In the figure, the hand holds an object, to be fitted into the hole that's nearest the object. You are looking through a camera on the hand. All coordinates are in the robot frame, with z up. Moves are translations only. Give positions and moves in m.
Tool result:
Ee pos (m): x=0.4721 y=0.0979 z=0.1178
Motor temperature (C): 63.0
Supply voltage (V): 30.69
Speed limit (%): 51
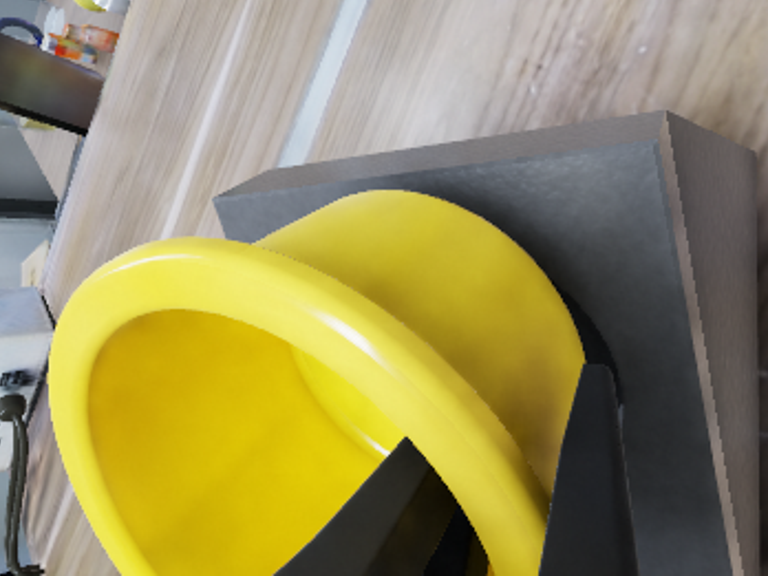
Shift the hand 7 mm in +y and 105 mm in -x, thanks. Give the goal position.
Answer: x=0.3671 y=0.1049 z=0.1178
